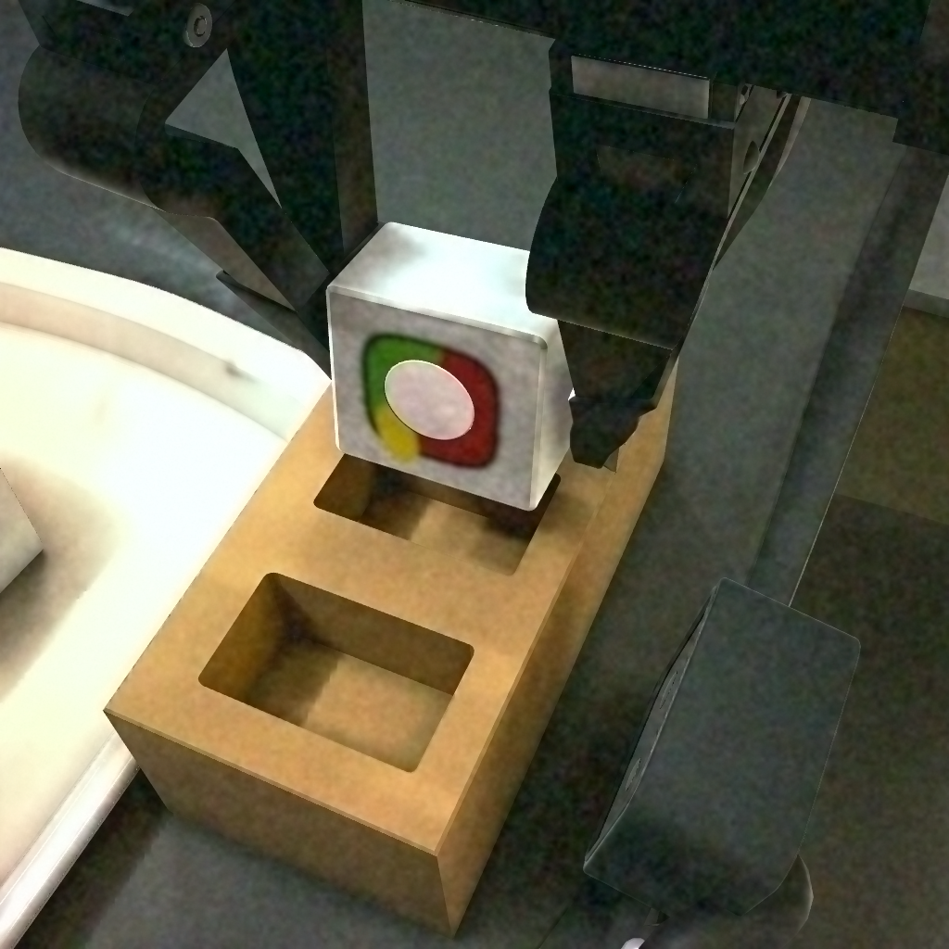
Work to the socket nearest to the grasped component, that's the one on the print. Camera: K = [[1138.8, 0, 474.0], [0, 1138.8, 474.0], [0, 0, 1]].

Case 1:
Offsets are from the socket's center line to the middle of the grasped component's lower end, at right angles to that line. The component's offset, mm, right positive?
4.3 mm
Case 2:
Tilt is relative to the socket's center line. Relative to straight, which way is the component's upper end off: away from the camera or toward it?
Its upper end is off away from the camera.
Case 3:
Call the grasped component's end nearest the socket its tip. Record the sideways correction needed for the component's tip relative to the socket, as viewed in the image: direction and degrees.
Right, 4°
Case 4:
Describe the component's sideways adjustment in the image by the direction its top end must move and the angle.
Left, 4°
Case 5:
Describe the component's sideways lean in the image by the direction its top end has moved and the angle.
Right, 4°
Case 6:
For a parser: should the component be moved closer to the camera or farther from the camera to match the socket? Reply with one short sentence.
It should be moved closer to the camera.
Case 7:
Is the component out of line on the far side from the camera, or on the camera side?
On the far side from the camera, 0.8 mm.
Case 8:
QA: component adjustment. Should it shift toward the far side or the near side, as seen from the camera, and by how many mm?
Near side, 0.8 mm
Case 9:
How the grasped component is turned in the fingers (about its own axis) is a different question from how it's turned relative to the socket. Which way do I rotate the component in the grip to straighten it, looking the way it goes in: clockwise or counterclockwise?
clockwise
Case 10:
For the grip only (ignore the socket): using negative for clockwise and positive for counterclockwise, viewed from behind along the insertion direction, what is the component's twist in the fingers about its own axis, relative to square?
4°
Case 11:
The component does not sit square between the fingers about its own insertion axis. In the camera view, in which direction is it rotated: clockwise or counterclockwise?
Counterclockwise
